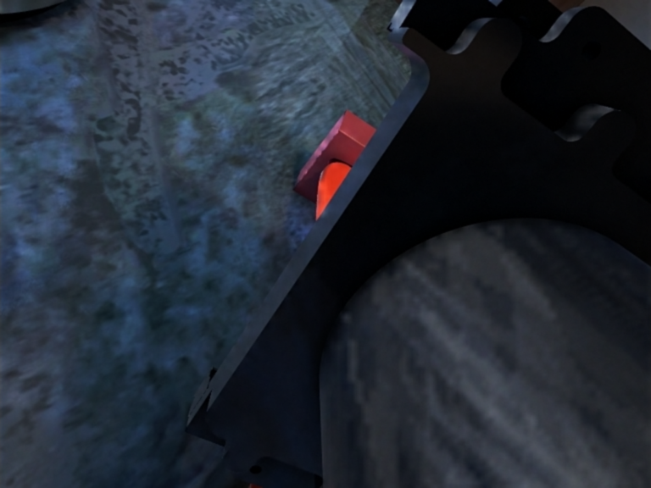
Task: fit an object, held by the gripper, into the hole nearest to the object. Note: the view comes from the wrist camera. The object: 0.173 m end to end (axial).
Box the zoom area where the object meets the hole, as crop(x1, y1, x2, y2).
crop(290, 100, 390, 200)
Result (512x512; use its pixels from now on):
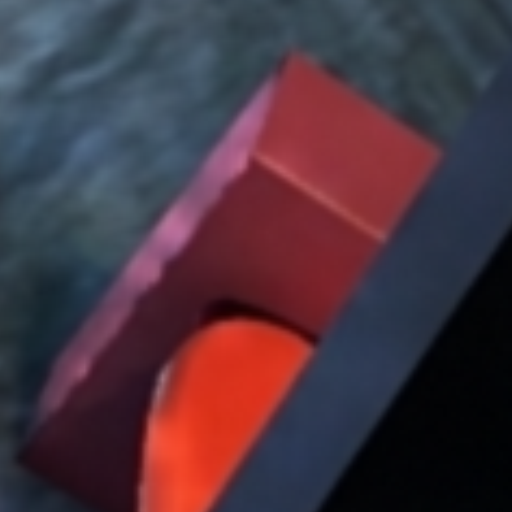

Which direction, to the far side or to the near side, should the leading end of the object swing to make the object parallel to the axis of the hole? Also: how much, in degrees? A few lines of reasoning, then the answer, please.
If it were straight, the object would be seen about 40° from end-on
It's seen about 38° from end-on
Its rear end leans 40 - 38 = 2° to the near side, so its leading end points to the far side
Answer: near side, 2 deg

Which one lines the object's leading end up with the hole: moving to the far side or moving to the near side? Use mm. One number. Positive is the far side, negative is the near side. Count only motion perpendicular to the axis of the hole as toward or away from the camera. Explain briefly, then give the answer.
Leading end at (282, 351), hole at (300, 363)
Gap along the axis ≈ 1.2 mm
Pushed straight in, it lands at (284, 343)
Its miss has a component of 13.8 px to the near side
Scale that way ≈ 7.63 px/mm
Offset = 13.8 / 7.63 = 1.8 mm
Answer: 1.8

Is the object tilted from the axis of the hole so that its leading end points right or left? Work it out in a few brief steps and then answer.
Leading end at (282, 351)
10 mm back along its center line: (271, 413)
If it were straight, that would be at (261, 413)
The difference has a component of 9.1 px right
At about 10.12 px/mm, that's 9.1 / 10.12 = 0.9 mm
Its rear end leans asin(0.9 / 10) = 5° that way, so its leading end points left
Answer: left

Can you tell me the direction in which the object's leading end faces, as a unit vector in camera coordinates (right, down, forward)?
[0.14, -0.73, 0.67]

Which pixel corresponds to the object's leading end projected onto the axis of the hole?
(298, 370)
